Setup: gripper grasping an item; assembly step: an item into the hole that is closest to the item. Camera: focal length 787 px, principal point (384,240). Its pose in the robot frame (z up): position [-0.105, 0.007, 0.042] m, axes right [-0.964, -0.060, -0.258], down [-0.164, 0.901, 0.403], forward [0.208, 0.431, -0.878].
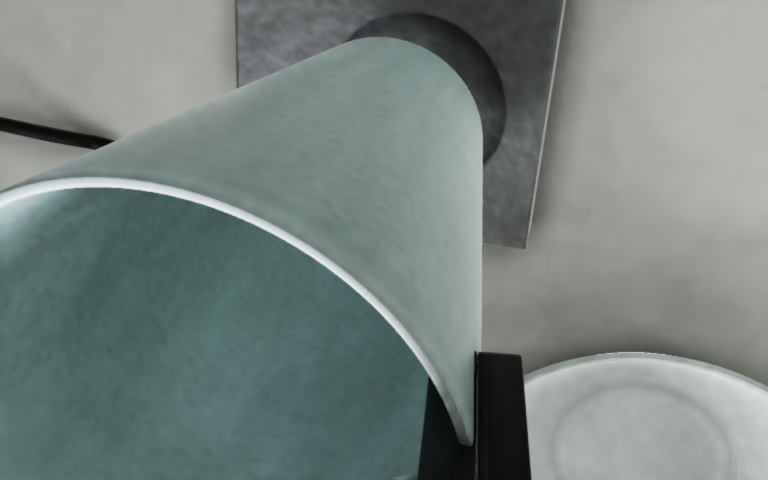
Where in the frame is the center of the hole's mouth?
(410,109)

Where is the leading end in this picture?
(385,132)

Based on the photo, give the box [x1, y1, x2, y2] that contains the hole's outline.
[320, 12, 505, 198]

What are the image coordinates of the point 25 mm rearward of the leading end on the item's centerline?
(363,167)

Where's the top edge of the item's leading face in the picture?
(384,35)

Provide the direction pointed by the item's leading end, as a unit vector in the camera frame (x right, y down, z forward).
[0.24, -0.48, 0.85]

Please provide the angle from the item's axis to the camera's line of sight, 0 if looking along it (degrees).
25

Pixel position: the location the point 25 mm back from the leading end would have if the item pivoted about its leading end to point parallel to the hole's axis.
(361,160)

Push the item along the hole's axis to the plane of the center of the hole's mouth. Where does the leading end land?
(407,108)

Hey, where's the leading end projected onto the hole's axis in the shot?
(389,133)

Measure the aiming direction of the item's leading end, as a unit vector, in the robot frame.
[0.02, -0.08, -1.00]

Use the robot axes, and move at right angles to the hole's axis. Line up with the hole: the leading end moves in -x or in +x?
-x

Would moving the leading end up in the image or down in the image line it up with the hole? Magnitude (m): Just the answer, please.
0.0002 m down

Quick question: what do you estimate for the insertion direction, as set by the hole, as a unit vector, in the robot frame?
[0.00, 0.00, -1.00]

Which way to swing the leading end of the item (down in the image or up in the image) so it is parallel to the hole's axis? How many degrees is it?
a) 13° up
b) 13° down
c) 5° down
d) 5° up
c

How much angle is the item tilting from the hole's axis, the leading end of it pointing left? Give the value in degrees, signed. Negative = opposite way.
1
